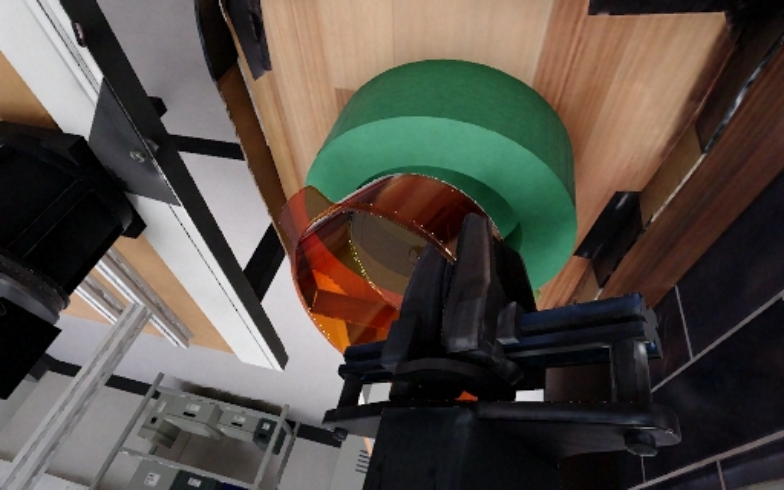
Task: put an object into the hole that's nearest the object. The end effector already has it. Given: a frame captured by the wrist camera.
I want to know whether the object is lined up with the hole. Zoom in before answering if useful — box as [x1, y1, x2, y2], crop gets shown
[240, 0, 570, 330]
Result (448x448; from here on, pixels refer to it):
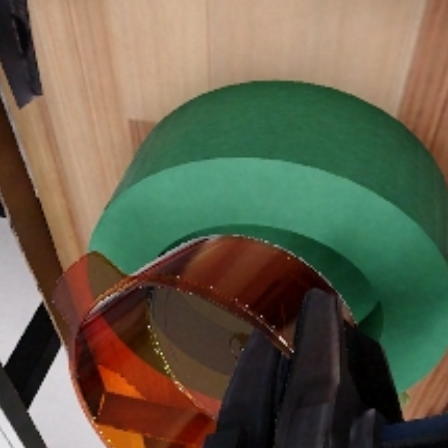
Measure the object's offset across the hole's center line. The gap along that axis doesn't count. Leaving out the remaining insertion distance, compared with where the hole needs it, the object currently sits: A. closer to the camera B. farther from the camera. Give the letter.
A
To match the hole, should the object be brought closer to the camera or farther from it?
Farther
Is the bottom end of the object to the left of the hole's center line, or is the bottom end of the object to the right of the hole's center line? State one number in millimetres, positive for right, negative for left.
-1
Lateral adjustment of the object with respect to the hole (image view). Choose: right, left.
Right
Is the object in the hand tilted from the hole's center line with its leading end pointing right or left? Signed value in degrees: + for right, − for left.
17
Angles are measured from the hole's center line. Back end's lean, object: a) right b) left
b
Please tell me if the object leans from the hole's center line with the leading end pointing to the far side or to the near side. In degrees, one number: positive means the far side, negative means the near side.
15
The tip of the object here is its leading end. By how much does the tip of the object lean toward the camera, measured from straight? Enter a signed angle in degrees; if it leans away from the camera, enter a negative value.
-15°
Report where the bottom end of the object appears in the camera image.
(248, 345)
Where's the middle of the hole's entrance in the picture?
(259, 317)
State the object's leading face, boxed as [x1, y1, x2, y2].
[149, 233, 366, 438]
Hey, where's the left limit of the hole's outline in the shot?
(145, 290)
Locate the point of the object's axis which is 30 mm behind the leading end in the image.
(203, 397)
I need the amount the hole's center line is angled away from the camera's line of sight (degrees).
50 degrees
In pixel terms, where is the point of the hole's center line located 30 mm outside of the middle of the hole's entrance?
(241, 388)
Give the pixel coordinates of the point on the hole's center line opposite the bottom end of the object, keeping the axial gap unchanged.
(251, 350)
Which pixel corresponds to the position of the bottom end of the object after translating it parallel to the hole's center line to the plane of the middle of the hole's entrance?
(256, 312)
